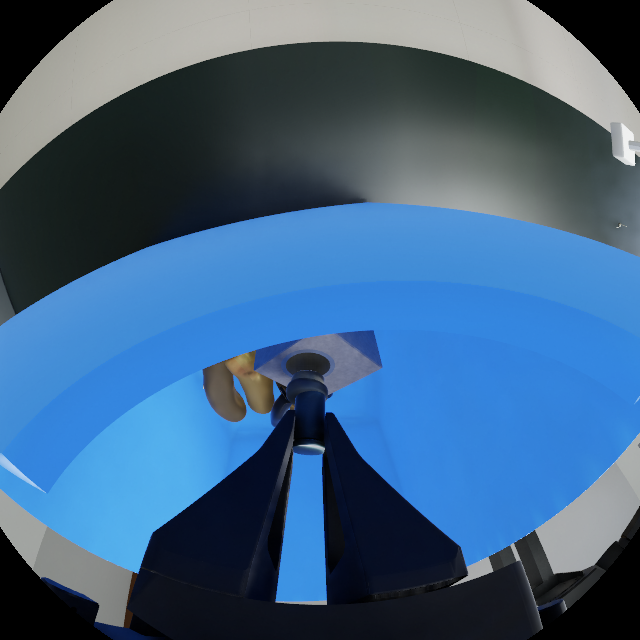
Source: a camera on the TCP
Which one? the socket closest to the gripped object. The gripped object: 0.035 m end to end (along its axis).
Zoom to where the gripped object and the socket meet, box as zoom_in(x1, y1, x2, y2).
zoom_in(240, 320, 410, 490)
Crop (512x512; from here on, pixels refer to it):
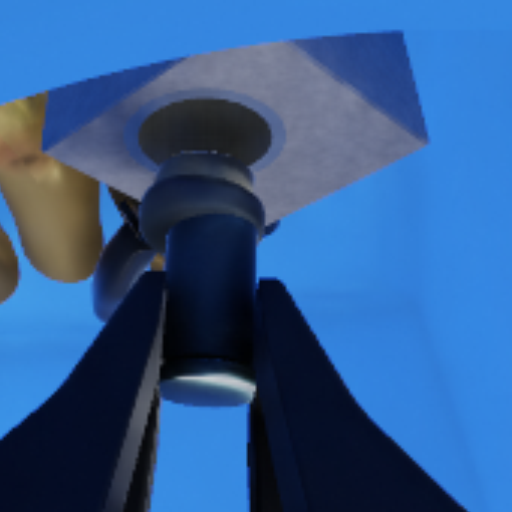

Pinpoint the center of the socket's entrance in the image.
(204,140)

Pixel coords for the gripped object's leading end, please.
(205,172)

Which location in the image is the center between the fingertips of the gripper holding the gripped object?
(210,305)

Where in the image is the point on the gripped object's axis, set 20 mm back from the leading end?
(197,292)

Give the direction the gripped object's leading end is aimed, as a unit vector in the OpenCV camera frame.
[0.03, -0.71, 0.71]

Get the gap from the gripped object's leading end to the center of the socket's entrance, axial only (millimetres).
6

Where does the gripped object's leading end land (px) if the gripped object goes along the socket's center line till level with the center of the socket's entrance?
(204,139)

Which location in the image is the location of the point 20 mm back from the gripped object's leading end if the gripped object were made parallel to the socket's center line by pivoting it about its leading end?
(209,292)

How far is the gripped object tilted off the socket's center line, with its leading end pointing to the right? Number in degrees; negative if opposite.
+5

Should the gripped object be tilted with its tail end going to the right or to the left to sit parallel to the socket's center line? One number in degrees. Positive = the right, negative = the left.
+5

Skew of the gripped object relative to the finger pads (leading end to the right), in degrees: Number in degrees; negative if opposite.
0

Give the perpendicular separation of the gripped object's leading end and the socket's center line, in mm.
0
